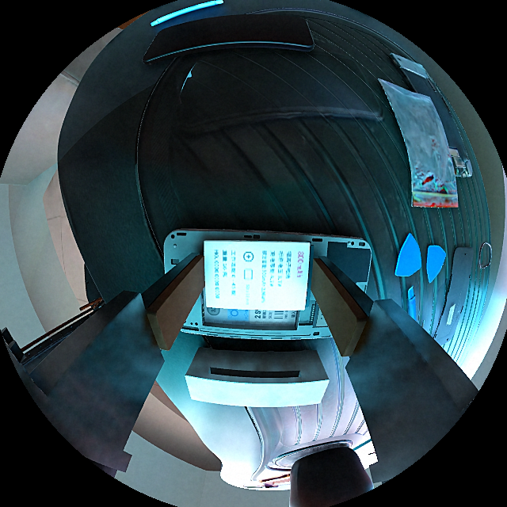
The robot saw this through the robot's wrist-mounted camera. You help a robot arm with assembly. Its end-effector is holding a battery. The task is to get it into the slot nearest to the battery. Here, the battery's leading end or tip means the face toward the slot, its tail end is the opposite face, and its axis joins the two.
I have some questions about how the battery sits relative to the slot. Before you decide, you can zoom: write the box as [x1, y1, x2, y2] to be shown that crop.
[180, 220, 400, 440]
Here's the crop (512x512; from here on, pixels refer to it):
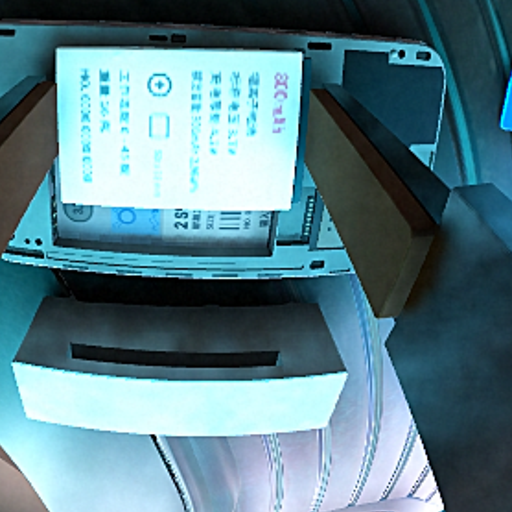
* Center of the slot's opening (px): (174, 359)
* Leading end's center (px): (179, 205)
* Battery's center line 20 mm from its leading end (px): (181, 113)
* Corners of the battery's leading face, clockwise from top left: (66, 195), (294, 201), (298, 209), (61, 203)
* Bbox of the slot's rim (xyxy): [65, 342, 283, 365]
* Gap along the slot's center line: 39.2 mm

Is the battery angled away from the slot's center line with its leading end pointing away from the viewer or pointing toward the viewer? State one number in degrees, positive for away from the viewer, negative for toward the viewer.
-1

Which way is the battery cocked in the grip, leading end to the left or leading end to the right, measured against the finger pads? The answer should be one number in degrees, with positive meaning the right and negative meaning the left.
0

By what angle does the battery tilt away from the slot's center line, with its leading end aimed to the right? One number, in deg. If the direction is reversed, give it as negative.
1

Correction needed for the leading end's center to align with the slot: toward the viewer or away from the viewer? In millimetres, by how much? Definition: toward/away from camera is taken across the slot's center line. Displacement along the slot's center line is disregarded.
7.4 mm toward
